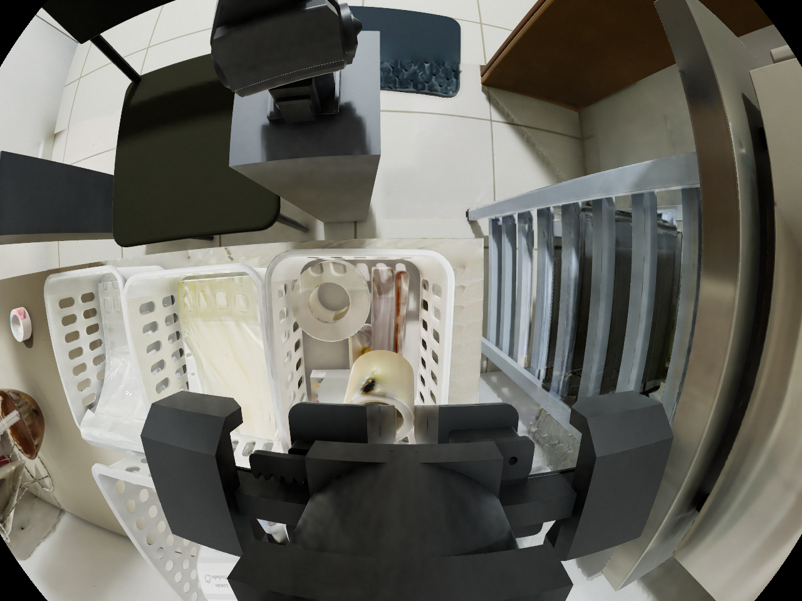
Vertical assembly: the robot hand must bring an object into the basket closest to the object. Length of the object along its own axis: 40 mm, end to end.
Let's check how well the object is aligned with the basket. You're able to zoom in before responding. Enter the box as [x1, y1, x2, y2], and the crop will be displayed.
[150, 230, 490, 570]
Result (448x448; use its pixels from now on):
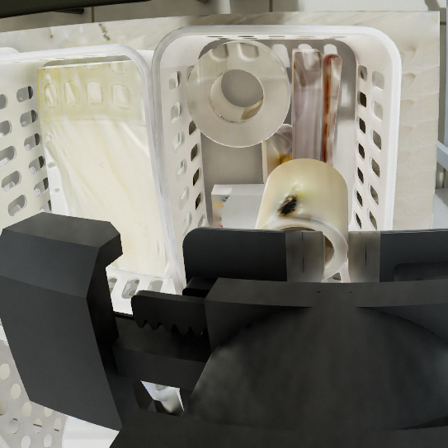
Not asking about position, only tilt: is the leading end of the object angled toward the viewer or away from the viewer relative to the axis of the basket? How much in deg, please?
14° toward
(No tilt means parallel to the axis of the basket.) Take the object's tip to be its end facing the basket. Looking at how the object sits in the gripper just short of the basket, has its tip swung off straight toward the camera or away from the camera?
Its tip has swung 14° toward the camera.
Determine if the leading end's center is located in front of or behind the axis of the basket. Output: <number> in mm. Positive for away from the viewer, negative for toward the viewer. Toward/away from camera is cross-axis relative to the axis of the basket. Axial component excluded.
-0.6
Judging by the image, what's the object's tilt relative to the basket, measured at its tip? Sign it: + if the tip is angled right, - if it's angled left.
9°
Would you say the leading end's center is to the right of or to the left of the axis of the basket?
Right
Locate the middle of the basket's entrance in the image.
[277, 187]
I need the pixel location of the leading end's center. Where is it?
[306, 192]
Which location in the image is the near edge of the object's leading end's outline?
[302, 158]
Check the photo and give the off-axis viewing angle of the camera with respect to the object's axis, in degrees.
38
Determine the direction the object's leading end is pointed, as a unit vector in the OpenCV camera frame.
[0.02, -0.41, 0.91]
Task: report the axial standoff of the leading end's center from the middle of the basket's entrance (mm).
10.8
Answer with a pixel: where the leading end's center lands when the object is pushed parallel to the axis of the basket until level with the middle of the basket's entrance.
[305, 184]
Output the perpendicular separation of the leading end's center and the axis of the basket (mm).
13.9
